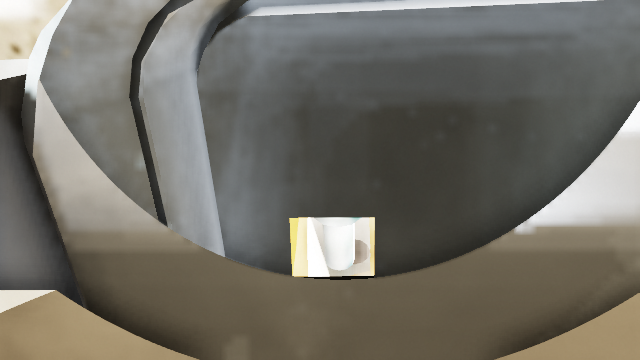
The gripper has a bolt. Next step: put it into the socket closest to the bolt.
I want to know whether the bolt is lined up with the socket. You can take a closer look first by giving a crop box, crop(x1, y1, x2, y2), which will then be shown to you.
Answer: crop(260, 200, 380, 320)
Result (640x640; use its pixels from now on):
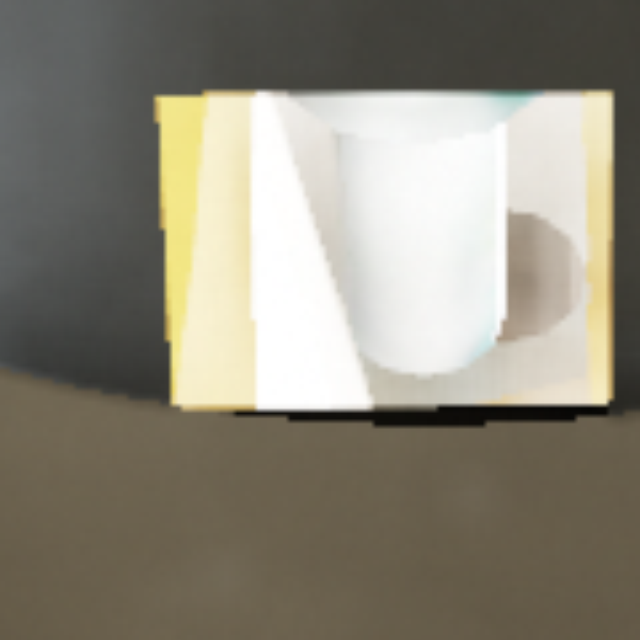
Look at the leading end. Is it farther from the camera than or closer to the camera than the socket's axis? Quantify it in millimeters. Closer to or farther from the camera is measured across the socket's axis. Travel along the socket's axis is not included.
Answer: 5.3 mm closer
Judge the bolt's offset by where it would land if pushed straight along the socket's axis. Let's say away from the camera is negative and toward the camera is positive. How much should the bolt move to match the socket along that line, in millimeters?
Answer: -5.3 mm
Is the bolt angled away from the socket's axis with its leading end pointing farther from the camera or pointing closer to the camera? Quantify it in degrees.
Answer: 2 degrees closer
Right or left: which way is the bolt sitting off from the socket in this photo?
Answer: left
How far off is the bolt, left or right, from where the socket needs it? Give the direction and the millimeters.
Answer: 5.3 mm left
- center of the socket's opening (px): (497, 273)
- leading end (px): (423, 313)
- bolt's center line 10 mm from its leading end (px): (420, 208)
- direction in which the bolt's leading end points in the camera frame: [0.05, 0.81, 0.59]
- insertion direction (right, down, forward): [0.07, 0.78, 0.62]
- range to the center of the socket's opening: 15.3 cm
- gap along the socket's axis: 2.1 mm
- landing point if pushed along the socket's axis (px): (425, 334)
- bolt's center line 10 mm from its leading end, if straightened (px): (417, 213)
